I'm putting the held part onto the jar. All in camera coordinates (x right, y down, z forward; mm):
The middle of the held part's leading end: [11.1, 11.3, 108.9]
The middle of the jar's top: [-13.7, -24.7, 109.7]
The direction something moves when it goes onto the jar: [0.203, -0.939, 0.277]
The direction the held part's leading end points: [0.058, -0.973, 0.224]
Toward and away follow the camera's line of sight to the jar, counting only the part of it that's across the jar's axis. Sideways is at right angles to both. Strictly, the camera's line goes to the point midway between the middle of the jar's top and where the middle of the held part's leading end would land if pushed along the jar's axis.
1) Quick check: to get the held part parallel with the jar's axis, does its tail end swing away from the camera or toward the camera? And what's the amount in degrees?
Toward, 2.8°

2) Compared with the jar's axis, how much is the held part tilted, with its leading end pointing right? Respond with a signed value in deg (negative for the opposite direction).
-8.6

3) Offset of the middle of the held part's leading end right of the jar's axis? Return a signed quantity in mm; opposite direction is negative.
32.0

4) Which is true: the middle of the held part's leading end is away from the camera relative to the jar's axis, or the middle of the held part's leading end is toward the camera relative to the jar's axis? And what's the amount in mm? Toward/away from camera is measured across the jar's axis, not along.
Away, 6.7 mm
